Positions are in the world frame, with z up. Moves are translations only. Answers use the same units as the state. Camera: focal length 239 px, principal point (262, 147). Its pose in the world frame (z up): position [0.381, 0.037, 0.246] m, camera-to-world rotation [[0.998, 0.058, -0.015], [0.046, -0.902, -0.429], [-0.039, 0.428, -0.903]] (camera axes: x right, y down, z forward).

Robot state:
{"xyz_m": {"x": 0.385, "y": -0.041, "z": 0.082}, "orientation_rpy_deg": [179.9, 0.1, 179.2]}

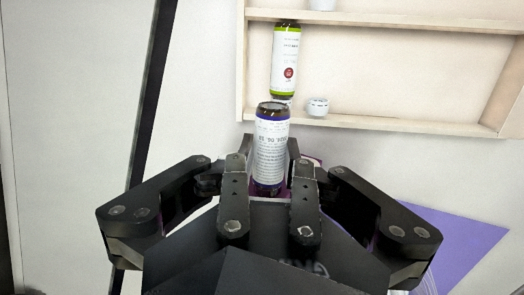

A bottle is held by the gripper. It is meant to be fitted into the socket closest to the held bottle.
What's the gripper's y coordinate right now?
-0.041 m
